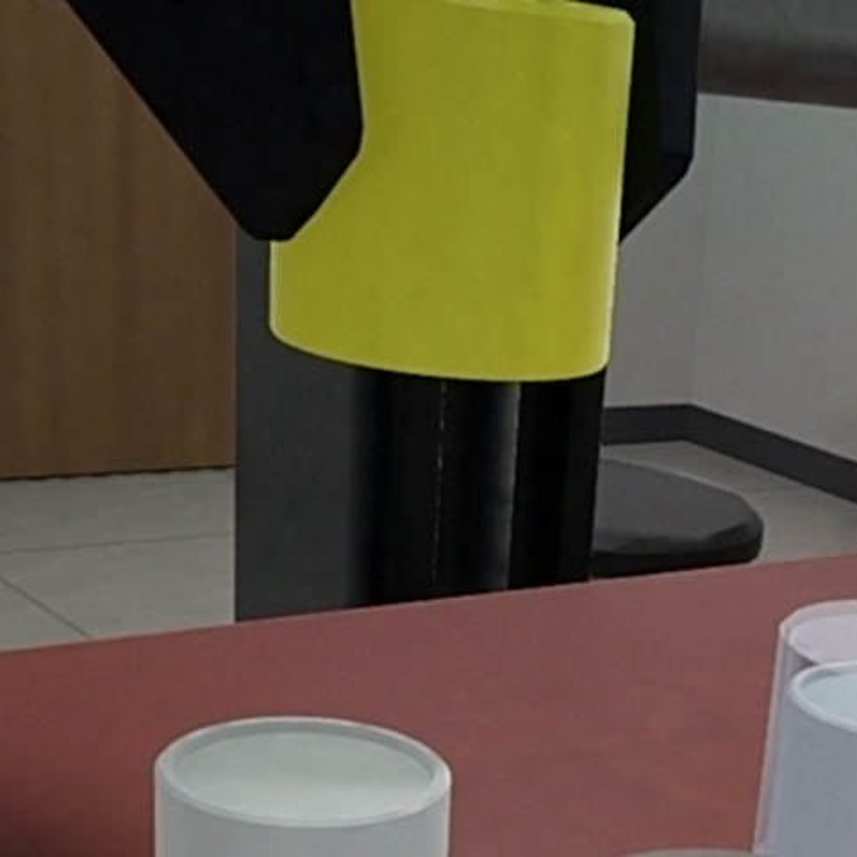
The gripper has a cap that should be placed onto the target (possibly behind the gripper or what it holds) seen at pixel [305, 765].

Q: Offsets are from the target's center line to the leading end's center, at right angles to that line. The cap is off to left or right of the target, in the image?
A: Right

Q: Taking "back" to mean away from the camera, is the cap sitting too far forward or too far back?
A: too far back

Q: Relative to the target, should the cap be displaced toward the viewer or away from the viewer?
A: Toward the viewer
